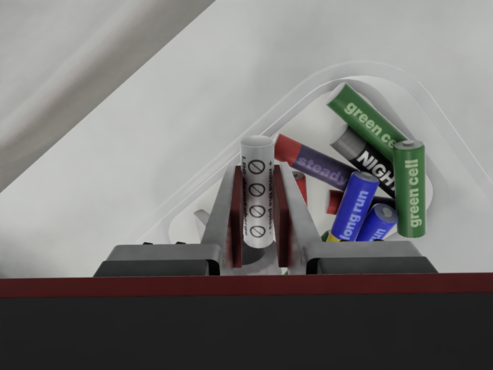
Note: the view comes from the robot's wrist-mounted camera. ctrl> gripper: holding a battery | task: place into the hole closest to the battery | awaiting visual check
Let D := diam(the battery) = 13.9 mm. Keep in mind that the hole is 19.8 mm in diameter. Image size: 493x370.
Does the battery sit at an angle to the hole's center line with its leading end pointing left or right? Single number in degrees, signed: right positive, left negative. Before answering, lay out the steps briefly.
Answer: Leading end at [258, 242]
50 mm back along its center line: [256, 140]
If it were straight, that would be at [242, 140]
The difference has a component of 13.9 px right
At about 2.46 px/mm, that's 13.9 / 2.46 = 5.7 mm
Its tail end leans asin(5.7 / 50) = 7° that way, so its leading end points left
Final answer: -7
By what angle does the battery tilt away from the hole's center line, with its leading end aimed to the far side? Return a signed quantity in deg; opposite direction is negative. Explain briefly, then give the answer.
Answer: If it were straight, the battery would be seen about 56° from end-on
It's seen about 54° from end-on
Its tail end leans 56 - 54 = 2° to the near side, so its leading end points to the far side
Final answer: +2
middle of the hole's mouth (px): [244, 252]
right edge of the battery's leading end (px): [272, 241]
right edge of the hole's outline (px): [265, 248]
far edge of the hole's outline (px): [243, 240]
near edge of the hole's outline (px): [246, 264]
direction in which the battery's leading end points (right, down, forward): [0.03, 0.90, 0.44]
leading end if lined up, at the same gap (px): [243, 244]
